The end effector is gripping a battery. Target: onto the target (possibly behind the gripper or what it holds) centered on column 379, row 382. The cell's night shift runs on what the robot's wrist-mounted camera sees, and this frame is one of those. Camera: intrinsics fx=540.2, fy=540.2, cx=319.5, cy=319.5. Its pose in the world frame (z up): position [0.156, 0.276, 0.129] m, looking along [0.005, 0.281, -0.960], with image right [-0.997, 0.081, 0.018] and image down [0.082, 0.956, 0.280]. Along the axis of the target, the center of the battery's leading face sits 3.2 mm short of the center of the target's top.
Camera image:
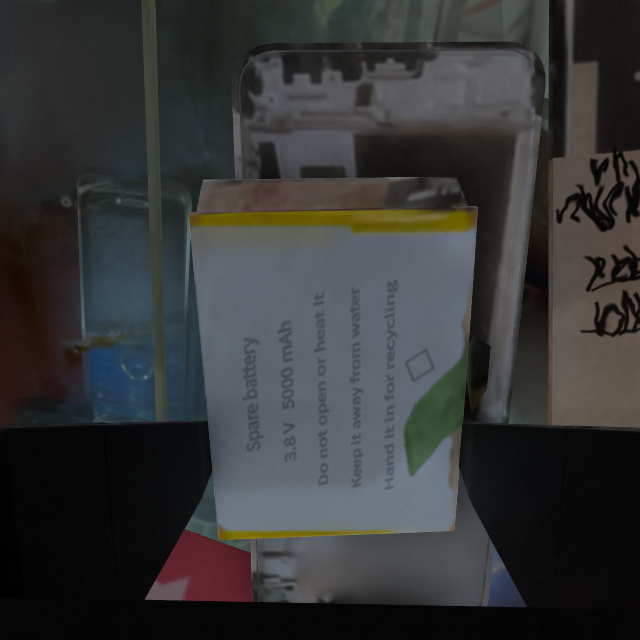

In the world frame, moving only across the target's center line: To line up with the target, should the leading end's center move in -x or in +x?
-x
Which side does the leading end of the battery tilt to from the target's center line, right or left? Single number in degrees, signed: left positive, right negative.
-1
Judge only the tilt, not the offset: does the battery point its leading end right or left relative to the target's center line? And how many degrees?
right, 1 degree
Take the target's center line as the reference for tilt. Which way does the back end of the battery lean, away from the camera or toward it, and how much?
Away from the camera, 2 degrees.
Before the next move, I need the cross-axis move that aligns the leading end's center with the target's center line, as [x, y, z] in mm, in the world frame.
[-10.8, 5.1, 0.0]
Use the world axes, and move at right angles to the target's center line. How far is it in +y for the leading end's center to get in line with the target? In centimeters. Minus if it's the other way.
0.51
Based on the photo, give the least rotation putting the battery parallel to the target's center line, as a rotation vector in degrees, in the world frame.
[2, -1, 0]
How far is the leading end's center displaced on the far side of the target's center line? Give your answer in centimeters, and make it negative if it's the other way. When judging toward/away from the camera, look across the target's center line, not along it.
-0.65
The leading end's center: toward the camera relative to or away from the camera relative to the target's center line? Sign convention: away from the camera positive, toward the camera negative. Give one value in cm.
-0.65
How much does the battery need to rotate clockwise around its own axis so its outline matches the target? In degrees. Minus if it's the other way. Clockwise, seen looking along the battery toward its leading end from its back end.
1
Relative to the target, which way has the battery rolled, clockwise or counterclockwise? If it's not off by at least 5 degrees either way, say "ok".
ok
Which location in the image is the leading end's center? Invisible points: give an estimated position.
(334, 371)
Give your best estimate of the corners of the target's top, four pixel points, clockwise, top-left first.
(227, 38), (553, 40), (488, 628), (252, 631)
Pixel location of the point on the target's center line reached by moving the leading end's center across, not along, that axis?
(381, 387)
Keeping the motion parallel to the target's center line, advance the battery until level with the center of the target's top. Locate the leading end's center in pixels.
(334, 366)
